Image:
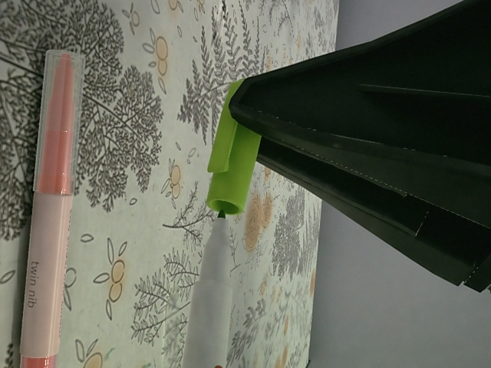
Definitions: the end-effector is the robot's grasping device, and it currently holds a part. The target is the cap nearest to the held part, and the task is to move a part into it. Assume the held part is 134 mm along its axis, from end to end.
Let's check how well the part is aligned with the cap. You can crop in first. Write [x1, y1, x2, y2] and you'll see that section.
[150, 180, 300, 330]
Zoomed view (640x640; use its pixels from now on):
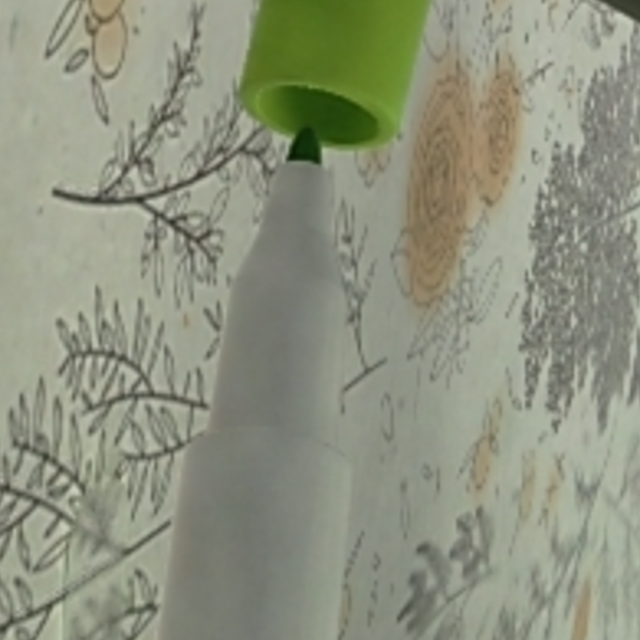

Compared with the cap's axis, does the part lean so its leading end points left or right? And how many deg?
Left, 6 degrees

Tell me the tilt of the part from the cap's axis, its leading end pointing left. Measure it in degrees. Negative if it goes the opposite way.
6

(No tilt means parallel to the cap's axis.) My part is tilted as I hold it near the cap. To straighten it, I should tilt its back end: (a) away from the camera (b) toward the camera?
a

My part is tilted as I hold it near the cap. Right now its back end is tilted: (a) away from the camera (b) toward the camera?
b

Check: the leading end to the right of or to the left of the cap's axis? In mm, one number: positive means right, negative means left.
-0.4

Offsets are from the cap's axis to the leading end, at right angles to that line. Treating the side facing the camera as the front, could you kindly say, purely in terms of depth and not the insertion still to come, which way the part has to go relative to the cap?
Toward the back

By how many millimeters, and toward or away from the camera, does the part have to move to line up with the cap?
1.5 mm away from the camera.

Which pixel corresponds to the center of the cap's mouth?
(317, 114)

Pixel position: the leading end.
(308, 126)

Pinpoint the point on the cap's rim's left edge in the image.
(256, 99)

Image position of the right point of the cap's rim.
(379, 129)

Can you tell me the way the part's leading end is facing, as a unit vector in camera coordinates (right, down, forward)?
[0.08, -0.82, 0.57]

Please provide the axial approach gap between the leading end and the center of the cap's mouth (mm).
1.6 mm

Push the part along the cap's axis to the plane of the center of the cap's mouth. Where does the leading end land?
(313, 104)

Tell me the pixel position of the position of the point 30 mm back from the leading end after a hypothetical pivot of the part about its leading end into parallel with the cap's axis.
(194, 579)

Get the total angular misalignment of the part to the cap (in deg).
12 degrees
